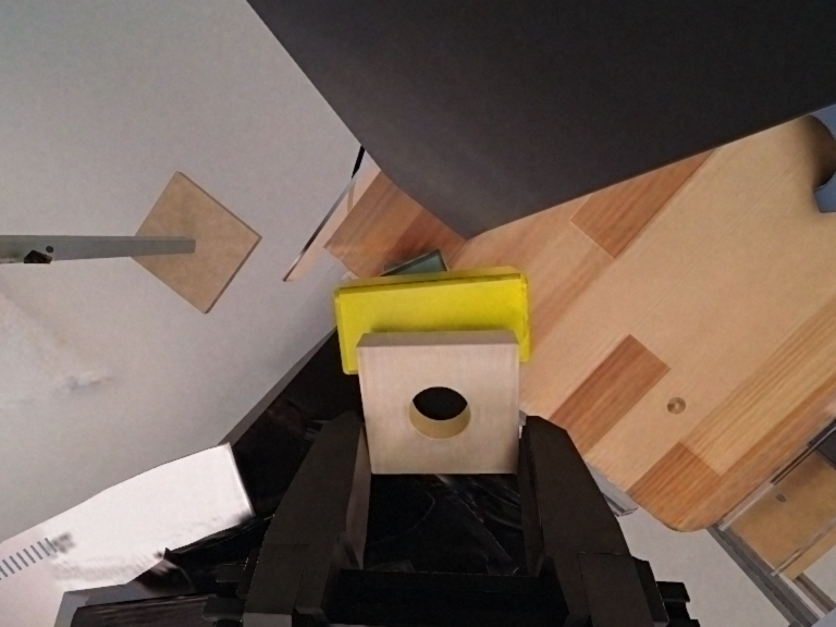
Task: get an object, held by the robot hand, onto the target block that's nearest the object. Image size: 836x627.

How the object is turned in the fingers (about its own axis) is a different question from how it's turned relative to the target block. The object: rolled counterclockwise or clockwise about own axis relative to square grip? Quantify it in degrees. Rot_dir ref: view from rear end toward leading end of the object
1.3 degrees counterclockwise

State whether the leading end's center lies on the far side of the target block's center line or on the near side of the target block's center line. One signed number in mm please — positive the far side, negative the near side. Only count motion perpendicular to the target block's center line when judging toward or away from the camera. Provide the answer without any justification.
19.6

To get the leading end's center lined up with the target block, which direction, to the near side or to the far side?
Near side

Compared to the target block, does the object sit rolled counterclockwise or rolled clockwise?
Clockwise

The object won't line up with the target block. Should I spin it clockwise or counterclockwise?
Spin it 2.1° counterclockwise.

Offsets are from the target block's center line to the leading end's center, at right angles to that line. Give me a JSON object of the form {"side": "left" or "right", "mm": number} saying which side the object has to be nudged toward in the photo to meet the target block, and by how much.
{"side": "left", "mm": 4.2}

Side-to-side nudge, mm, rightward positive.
-4.2 mm

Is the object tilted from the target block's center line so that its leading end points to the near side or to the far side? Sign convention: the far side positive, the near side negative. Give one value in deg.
-9.4

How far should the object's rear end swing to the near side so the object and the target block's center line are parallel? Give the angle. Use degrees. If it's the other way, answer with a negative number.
9.4

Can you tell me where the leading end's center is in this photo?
(441, 394)

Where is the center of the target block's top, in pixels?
(431, 326)

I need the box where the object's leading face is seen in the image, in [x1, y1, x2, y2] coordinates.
[362, 327, 515, 452]

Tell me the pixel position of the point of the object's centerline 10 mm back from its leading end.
(440, 412)

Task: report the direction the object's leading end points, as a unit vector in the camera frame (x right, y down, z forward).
[0.07, -0.34, 0.94]

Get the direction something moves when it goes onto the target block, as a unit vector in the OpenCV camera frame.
[0.06, -0.18, 0.98]

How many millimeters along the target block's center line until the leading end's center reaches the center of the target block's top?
Can't tell exactly from nearly end-on: roughly 1 to 16 mm. A side view would settle it.

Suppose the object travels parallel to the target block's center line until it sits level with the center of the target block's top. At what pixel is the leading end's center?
(441, 387)
